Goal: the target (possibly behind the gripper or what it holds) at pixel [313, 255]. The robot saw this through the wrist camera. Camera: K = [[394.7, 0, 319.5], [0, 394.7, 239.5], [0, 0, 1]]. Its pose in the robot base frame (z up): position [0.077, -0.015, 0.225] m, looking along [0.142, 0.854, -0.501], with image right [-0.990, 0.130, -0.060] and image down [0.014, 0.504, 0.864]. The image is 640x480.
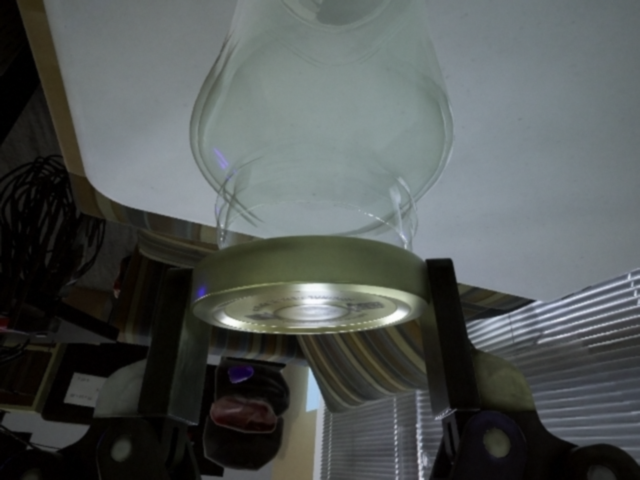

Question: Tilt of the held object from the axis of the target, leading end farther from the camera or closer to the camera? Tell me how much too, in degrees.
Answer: 7° closer

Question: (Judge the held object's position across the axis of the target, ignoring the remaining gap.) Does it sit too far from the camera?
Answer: Yes.

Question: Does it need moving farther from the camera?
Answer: No.

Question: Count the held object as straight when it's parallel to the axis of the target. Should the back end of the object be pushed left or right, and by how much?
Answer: Left, 5°

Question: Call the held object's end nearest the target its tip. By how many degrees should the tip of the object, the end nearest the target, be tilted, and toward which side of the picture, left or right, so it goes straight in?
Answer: 5° to the right

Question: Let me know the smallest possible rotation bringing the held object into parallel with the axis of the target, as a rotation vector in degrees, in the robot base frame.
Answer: [8, 4, 0]

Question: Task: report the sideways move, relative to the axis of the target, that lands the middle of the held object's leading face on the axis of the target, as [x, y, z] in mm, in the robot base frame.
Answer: [-0.7, -2.5, 0.0]

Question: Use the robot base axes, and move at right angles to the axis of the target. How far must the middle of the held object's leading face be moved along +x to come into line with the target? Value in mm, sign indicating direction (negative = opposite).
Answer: -0.7

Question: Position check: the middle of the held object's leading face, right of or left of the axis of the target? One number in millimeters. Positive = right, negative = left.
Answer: -0.3

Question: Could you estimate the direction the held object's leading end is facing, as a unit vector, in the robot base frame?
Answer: [0.07, -0.14, -0.99]

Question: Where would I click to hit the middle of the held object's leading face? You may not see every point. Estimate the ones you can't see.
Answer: [311, 278]

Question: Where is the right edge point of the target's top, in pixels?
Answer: [411, 263]

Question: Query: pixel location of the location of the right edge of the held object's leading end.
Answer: [422, 277]

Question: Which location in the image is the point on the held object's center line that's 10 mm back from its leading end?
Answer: [311, 313]

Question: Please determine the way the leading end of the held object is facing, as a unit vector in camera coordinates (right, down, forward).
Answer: [-0.02, -0.92, 0.38]

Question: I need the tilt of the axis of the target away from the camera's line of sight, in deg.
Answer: 62

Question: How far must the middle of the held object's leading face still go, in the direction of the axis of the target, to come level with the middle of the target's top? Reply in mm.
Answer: 6.2 mm

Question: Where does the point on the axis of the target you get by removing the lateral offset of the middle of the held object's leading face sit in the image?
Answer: [312, 275]

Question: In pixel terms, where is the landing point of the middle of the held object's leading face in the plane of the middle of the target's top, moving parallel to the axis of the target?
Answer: [312, 259]
